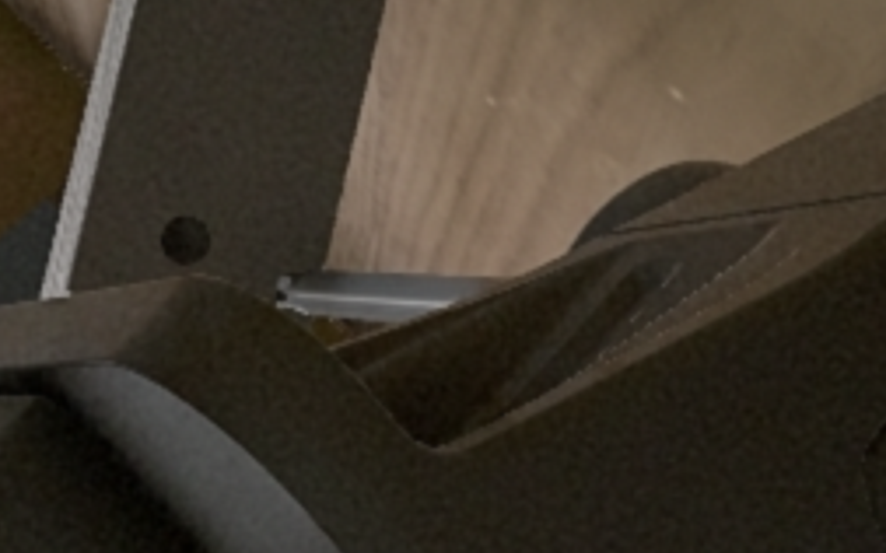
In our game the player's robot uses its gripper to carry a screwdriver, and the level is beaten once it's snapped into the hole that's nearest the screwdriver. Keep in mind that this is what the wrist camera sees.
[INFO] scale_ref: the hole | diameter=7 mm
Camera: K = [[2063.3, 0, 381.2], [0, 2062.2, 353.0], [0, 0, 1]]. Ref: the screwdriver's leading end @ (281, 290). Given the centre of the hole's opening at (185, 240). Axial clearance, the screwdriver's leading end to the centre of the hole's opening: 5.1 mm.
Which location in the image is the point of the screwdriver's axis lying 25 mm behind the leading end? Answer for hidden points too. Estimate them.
(347, 295)
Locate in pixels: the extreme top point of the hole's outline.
(185, 215)
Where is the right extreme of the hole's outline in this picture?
(210, 241)
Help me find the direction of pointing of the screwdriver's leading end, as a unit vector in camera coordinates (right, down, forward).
[-0.38, -0.05, 0.92]
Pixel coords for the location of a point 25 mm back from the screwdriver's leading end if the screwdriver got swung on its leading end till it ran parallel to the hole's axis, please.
(325, 276)
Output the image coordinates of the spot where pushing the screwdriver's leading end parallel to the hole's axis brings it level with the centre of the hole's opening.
(274, 292)
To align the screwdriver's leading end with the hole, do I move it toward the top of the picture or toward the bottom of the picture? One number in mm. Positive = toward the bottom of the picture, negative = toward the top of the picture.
-7.0
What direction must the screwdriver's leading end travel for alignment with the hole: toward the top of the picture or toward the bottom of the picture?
Up
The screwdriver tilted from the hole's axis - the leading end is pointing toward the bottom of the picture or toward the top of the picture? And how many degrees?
5.3 degrees up
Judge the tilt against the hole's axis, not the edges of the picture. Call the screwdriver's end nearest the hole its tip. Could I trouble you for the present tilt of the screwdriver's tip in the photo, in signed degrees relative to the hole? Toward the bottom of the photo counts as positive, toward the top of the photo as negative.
-5.3°
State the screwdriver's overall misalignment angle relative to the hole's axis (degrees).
8.7
